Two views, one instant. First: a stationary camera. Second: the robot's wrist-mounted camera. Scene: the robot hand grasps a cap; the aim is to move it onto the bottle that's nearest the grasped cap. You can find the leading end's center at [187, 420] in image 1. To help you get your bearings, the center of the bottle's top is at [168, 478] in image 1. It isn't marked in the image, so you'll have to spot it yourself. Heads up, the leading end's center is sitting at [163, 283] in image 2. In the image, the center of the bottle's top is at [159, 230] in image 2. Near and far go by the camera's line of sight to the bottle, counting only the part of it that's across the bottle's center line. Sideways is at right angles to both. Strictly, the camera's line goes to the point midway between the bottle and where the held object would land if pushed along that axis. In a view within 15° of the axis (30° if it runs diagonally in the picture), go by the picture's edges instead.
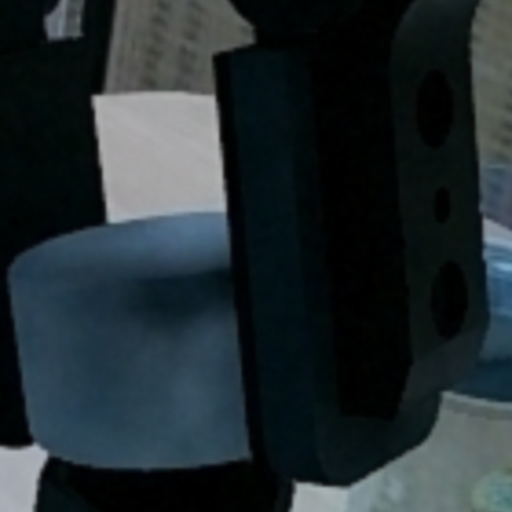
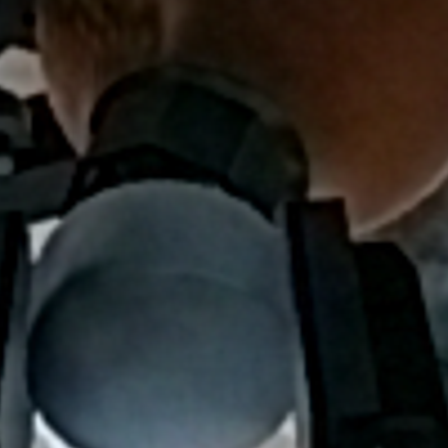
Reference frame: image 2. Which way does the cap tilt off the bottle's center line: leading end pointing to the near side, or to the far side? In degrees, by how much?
Far side, 8 deg
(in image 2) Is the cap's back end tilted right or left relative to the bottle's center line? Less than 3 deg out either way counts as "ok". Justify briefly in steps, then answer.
Leading end at [163, 283]
10 mm back along its center line: [163, 339]
If it were straight, that would be at [136, 339]
The difference has a component of 23.8 px right
At about 9.22 px/mm, that's 23.8 / 9.22 = 2.6 mm
Its back end leans asin(2.6 / 10) = 15° that way, so its leading end points left
So: Right
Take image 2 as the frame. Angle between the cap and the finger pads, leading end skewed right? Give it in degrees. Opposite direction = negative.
0
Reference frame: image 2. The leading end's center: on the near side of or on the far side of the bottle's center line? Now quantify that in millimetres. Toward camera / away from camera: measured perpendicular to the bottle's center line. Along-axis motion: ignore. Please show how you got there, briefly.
Image 2: leading end at [163, 283], bottle at [159, 230]
Image 1: leading end at [187, 420], bottle at [168, 478]
Let g be the gap along the axis, d the offset away from image 2's camera, and s the offset to the right in image 2
s ≈ 3.0 mm
In image 2 it looks 5.2 mm out along the axis: 0.67 g + 0.74 d - 0.01 s = 5.2
In image 1 it looks 0.9 mm across the axis (right is positive): 0.79 d - 0.61 s = 0.9
Solving: g = 4.0 mm, d = 3.5 mm
So: Far side, 3.5 mm
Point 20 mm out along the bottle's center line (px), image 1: [200, 278]
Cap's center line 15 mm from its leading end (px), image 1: [167, 265]
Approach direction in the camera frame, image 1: [-0.09, 0.94, 0.33]
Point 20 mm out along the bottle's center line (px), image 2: [104, 343]
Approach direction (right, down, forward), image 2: [0.25, -0.41, 0.88]
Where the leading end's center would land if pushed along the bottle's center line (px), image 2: [173, 261]
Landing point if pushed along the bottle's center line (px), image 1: [181, 459]
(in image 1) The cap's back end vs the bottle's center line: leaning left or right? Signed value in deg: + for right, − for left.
-16
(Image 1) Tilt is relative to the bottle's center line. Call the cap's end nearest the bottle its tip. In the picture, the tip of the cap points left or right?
right
